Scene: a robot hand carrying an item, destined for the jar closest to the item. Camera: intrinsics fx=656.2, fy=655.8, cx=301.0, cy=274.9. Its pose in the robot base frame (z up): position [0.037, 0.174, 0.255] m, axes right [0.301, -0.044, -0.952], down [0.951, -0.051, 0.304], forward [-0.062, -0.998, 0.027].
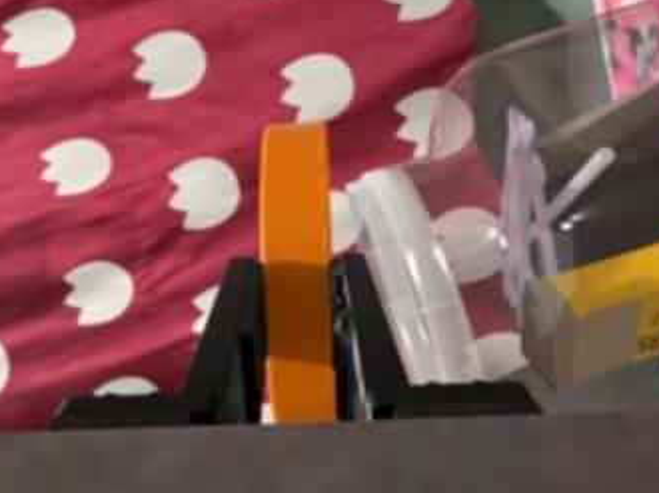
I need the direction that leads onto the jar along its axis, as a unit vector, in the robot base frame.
[0.00, 0.00, -1.00]
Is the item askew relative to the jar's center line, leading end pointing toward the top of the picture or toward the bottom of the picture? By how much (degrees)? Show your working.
Leading end at (329, 275)
20 mm back along its center line: (276, 277)
If it were straight, that would be at (279, 291)
The difference has a component of 14.3 px toward the top of the picture
At about 2.65 px/mm, that's 14.3 / 2.65 = 5.4 mm
Its back end leans asin(5.4 / 20) = 16° that way, so its leading end points toward the bottom of the picture
=> 16° down
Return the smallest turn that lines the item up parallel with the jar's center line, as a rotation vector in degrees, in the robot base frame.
[1, 16, 0]
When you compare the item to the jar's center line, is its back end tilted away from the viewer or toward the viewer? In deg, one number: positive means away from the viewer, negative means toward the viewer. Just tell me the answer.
-1
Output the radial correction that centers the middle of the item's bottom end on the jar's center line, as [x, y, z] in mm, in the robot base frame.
[20.1, -13.2, 0.0]
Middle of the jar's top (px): (386, 312)
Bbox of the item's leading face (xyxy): [324, 120, 336, 431]
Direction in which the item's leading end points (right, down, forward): [1.00, -0.04, -0.02]
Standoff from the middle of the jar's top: 17.0 mm
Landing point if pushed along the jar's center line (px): (372, 261)
